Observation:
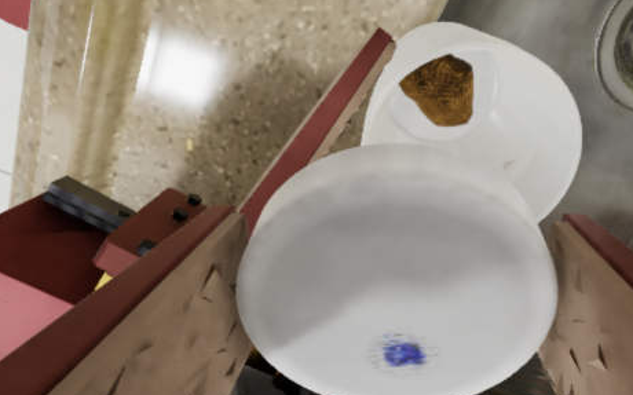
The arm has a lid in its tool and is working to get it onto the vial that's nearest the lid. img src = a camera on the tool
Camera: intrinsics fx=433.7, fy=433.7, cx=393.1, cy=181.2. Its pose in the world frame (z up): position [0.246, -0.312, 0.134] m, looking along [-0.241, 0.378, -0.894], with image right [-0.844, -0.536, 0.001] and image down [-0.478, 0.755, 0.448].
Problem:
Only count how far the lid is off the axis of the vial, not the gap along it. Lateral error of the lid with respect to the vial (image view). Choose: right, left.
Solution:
Left

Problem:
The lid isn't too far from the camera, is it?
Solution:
Yes, it is.

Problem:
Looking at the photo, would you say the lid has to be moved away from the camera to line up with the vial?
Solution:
No

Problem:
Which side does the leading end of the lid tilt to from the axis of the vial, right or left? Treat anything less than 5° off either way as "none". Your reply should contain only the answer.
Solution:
none

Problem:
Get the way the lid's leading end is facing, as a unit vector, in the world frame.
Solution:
[0.03, -0.06, -1.00]

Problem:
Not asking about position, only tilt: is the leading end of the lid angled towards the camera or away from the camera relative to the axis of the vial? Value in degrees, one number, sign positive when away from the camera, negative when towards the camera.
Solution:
-4

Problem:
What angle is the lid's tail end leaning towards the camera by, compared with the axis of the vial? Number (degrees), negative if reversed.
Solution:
-4

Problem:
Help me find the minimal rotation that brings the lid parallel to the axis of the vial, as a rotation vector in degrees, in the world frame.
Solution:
[4, 2, 0]

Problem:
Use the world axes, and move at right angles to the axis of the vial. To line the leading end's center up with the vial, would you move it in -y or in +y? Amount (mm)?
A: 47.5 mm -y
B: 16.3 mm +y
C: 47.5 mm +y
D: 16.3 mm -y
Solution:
D
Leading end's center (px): (396, 271)
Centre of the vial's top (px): (471, 158)
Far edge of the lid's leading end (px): (420, 362)
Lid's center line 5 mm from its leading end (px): (396, 295)
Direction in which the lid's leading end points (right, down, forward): [0.01, -0.51, 0.86]
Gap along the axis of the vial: 18.2 mm
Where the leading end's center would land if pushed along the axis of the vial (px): (395, 210)
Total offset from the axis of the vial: 17.2 mm
